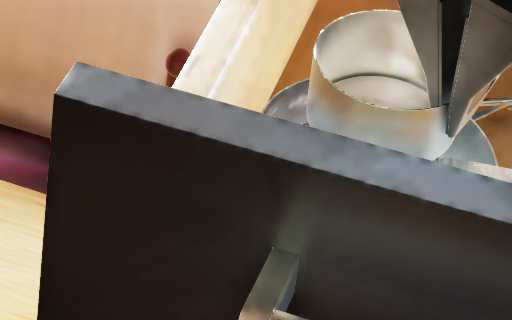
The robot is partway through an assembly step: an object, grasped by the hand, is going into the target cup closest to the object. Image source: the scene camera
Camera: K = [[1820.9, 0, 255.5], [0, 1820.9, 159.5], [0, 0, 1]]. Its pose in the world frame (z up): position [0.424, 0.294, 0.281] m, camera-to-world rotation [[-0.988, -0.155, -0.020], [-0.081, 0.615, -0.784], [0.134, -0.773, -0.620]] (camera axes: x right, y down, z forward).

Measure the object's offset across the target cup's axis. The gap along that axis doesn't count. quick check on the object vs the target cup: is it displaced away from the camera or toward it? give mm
away from the camera, 8 mm
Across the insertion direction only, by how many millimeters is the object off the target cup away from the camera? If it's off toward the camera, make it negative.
+8 mm
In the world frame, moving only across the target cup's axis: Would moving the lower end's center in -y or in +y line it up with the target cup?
+y
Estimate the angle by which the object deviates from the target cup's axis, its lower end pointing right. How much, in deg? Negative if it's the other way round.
1
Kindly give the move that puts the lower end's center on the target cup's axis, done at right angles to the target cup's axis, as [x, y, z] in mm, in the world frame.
[-0.2, 7.6, 0.0]
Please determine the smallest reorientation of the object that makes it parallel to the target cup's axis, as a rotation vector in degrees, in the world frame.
[4, -2, 0]
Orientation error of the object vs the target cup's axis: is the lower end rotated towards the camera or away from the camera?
Away
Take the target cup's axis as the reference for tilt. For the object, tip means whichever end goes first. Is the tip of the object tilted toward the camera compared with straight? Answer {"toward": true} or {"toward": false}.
{"toward": false}
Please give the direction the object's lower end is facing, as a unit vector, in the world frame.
[-0.03, -0.08, -1.00]
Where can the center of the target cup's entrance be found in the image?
[377, 147]
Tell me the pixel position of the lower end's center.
[380, 121]
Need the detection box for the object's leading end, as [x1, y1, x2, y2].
[307, 73, 453, 171]
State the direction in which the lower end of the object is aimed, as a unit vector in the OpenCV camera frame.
[-0.10, 0.73, 0.68]
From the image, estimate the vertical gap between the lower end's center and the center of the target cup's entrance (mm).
6 mm
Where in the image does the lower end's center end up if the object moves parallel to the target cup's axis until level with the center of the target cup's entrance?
[377, 134]
